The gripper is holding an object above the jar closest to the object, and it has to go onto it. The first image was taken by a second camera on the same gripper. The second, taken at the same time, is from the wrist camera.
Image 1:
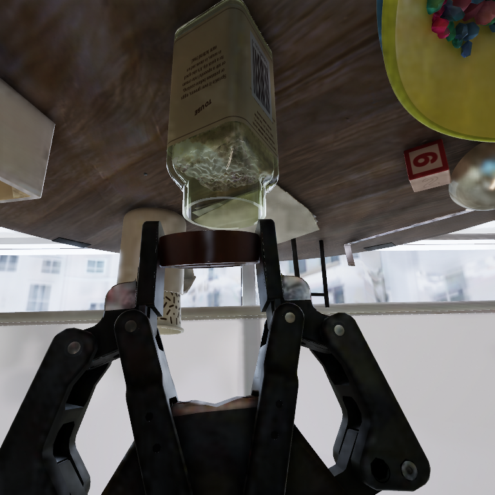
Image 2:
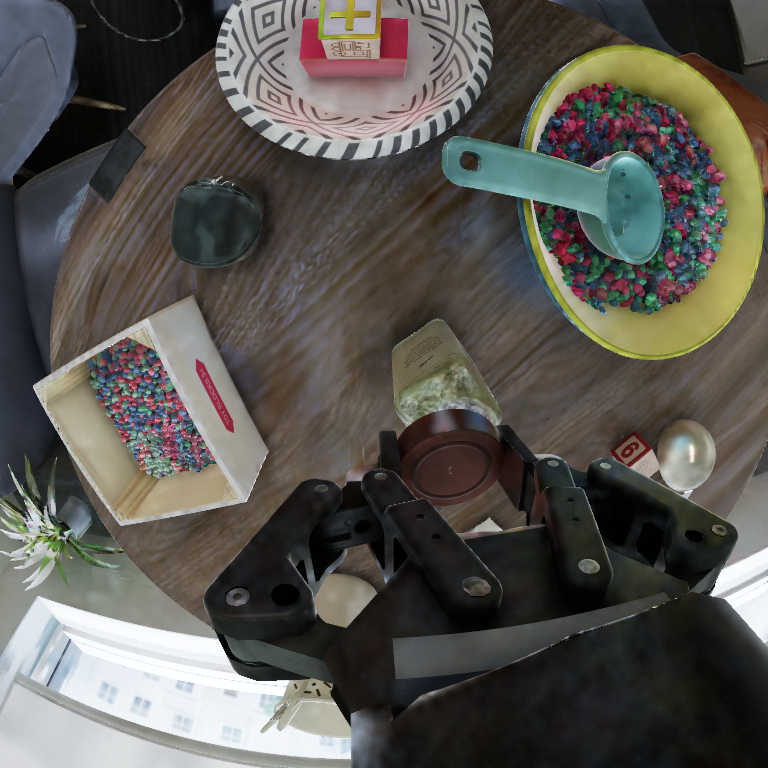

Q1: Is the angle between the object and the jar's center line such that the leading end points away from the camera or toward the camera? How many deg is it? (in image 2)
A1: Toward, 11 degrees
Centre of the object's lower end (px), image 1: (209, 238)
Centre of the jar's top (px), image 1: (224, 215)
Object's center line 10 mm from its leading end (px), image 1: (210, 260)
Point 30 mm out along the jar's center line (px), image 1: (224, 279)
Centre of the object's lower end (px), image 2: (446, 450)
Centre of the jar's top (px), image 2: (457, 435)
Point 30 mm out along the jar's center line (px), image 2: (470, 476)
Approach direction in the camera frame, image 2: [0.00, -0.40, 0.91]
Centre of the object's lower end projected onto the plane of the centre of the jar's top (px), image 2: (442, 436)
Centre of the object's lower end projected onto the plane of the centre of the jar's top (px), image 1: (210, 215)
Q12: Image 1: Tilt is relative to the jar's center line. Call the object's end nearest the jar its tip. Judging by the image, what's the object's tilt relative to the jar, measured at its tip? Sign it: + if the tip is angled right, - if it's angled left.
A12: -3°
